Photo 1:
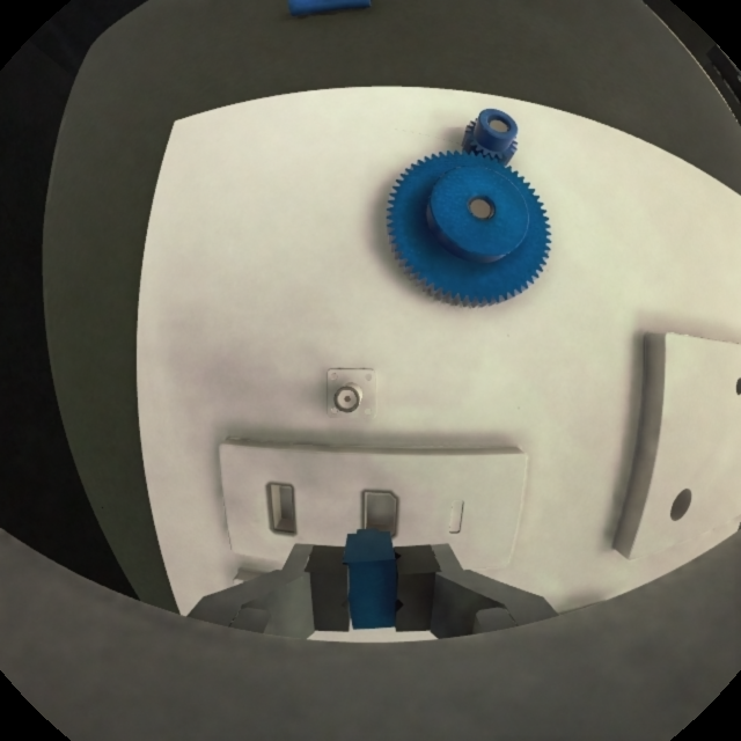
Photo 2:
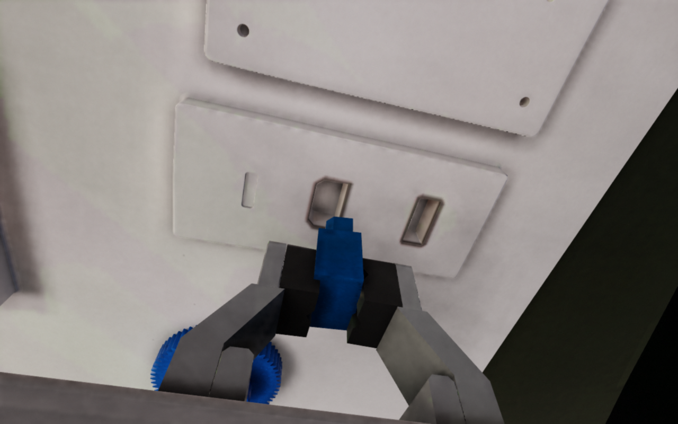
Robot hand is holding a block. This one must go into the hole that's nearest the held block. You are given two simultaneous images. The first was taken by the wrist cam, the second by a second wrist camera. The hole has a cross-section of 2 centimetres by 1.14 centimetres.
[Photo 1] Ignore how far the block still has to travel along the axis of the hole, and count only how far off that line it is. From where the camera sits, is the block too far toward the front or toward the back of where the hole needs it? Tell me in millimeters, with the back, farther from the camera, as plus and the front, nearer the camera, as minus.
+1.1 mm
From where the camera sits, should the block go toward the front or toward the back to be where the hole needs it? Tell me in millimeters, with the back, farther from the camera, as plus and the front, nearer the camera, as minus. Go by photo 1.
-1.1 mm
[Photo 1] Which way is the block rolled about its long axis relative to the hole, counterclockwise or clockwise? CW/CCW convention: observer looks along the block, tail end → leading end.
counterclockwise
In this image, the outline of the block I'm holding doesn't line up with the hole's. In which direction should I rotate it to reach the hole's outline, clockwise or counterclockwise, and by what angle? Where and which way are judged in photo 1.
Clockwise, 6.2°.
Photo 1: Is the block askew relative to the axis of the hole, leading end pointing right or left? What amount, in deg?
3.0° left
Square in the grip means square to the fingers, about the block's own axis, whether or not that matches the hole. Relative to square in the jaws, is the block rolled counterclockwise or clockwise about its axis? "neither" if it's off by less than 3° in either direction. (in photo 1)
counterclockwise
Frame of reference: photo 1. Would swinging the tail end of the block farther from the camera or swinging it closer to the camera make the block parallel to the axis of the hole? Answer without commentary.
farther
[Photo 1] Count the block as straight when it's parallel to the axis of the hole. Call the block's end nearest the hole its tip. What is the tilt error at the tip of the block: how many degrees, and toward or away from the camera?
7.8° away from the camera
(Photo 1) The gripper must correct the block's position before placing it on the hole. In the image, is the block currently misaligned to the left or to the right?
To the left
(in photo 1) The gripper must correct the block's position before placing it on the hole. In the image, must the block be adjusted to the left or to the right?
To the right
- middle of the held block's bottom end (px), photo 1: (372, 552)
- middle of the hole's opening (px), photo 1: (380, 517)
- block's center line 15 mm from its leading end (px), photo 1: (372, 575)
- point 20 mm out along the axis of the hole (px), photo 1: (378, 546)
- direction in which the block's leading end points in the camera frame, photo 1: [-0.01, 0.09, 1.00]
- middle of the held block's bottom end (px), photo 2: (336, 237)
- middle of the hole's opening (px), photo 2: (327, 205)
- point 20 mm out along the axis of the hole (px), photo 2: (329, 236)
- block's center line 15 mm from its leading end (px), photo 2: (335, 272)
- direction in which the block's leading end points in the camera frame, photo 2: [0.02, -0.60, 0.80]
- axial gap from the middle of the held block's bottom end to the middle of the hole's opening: 21.8 mm
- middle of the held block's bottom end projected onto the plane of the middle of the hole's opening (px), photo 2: (332, 203)
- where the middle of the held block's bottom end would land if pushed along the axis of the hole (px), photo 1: (375, 519)
